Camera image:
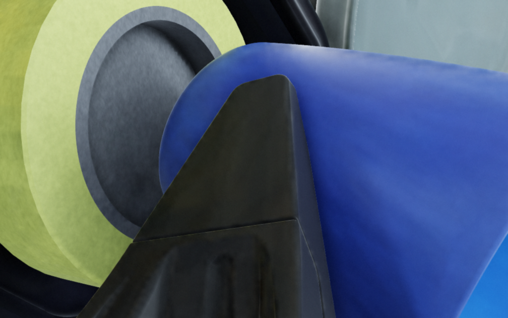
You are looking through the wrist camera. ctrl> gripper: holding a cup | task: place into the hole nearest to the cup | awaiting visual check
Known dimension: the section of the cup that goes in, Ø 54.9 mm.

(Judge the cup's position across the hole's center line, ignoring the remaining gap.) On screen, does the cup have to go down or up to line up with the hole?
Up
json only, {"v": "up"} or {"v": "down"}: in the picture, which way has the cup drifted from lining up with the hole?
{"v": "down"}
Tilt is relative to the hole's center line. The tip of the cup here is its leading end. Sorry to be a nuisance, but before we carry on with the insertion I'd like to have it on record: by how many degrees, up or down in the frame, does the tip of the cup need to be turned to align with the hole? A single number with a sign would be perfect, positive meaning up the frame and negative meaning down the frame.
-21.3°
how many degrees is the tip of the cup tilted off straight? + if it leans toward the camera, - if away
-7.8°
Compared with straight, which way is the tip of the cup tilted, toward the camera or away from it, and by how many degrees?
Away from the camera, 7.8°
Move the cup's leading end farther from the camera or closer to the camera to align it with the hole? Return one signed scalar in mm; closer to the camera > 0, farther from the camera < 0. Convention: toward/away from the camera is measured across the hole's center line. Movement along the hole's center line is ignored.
6.4
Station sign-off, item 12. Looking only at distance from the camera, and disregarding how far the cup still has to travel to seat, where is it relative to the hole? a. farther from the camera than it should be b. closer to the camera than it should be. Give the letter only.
a
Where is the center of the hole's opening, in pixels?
(170, 126)
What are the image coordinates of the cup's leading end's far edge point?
(287, 139)
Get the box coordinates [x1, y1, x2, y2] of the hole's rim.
[88, 20, 230, 231]
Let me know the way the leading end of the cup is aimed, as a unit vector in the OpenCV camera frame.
[-0.69, -0.40, 0.60]
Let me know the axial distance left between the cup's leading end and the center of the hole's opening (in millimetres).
15.9
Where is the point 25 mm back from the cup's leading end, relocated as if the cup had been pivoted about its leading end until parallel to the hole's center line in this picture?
(315, 136)
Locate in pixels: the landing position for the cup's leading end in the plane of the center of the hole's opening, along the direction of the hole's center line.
(185, 133)
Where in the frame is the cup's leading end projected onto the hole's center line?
(217, 127)
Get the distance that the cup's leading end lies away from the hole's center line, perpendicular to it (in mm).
6.7
